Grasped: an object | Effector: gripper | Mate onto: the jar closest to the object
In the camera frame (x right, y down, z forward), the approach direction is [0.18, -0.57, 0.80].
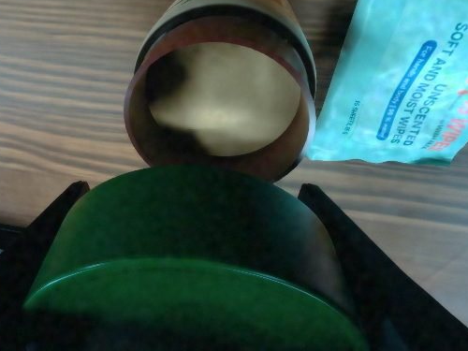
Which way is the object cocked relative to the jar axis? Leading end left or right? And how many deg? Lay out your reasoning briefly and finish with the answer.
Leading end at (191, 270)
10 mm back along its center line: (189, 311)
If it were straight, that would be at (185, 312)
The difference has a component of 4.1 px right
At about 4.52 px/mm, that's 4.1 / 4.52 = 0.9 mm
Its tail end leans asin(0.9 / 10) = 5° that way, so its leading end points left
Answer: left, 5°
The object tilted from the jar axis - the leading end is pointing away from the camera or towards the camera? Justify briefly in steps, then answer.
Leading end at (191, 270)
10 mm back along its center line: (189, 311)
If it were straight, that would be at (185, 312)
The difference has a component of 1.5 px towards the camera
At about 2.08 px/mm, that's 1.5 / 2.08 = 0.7 mm
Its tail end leans asin(0.7 / 10) = 4° that way, so its leading end points away from the camera
Answer: away
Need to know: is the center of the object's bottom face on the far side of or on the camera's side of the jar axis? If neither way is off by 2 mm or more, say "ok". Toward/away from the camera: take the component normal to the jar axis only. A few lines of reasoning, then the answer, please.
Leading end at (191, 270), jar at (214, 128)
Gap along the axis ≈ 37.1 mm
Pushed straight on, it lands at (208, 169)
Its miss has a component of 41.2 px away from the camera
Scale that way ≈ 2.35 px/mm
Offset = 41.2 / 2.35 = 17.5 mm
Answer: far side
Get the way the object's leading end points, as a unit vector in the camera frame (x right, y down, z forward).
[0.09, -0.52, 0.85]
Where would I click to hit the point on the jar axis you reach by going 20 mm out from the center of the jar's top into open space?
(206, 172)
